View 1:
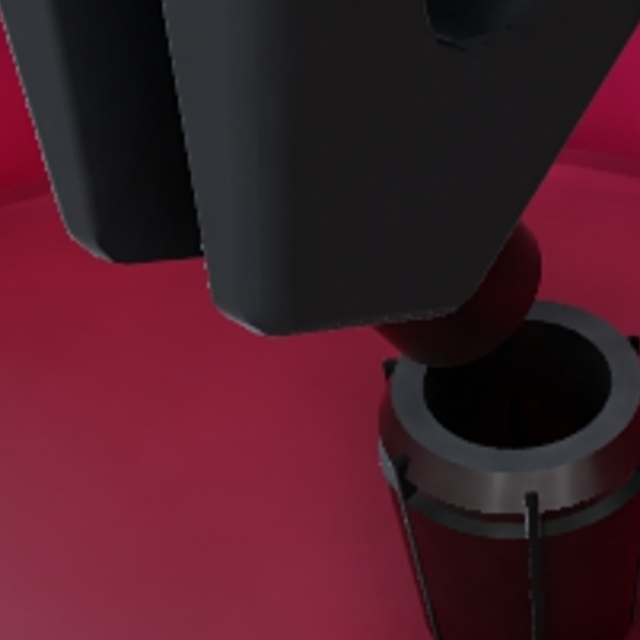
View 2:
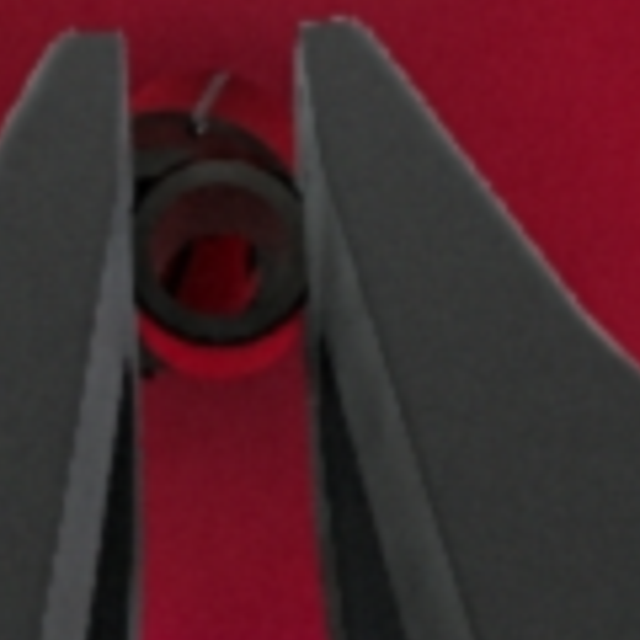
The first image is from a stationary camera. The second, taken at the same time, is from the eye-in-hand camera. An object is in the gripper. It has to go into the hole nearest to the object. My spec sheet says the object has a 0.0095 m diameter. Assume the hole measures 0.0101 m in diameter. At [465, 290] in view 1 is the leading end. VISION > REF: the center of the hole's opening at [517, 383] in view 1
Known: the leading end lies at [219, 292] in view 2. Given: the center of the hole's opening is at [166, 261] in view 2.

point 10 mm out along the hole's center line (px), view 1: [508, 242]
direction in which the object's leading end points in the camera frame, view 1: [0.45, 0.42, 0.79]
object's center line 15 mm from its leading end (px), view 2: [220, 249]
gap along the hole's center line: 5 mm
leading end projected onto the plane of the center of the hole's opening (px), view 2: [229, 262]
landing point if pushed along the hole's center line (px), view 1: [470, 354]
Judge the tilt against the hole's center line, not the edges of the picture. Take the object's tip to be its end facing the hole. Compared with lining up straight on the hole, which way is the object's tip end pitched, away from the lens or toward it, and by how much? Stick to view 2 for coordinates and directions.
Away from the lens, 30°
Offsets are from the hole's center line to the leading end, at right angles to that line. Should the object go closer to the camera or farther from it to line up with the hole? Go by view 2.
Farther
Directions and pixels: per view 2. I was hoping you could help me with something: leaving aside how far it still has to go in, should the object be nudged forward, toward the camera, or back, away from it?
back
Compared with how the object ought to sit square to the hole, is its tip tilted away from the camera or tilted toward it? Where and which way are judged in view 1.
Away from the camera
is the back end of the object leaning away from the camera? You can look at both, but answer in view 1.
no
